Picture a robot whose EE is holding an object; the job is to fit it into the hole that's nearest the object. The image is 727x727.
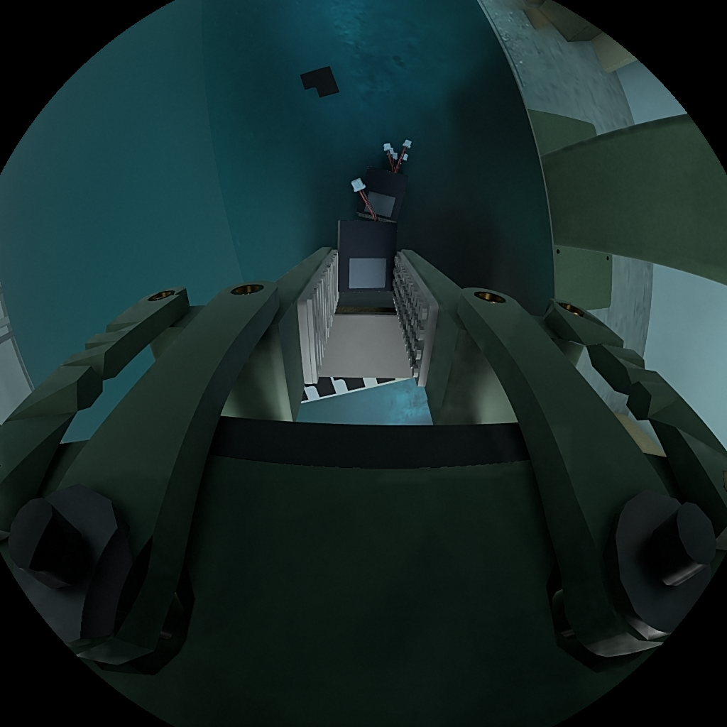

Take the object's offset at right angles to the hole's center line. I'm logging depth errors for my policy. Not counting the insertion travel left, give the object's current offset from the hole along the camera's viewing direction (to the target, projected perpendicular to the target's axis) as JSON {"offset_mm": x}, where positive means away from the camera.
{"offset_mm": -8}
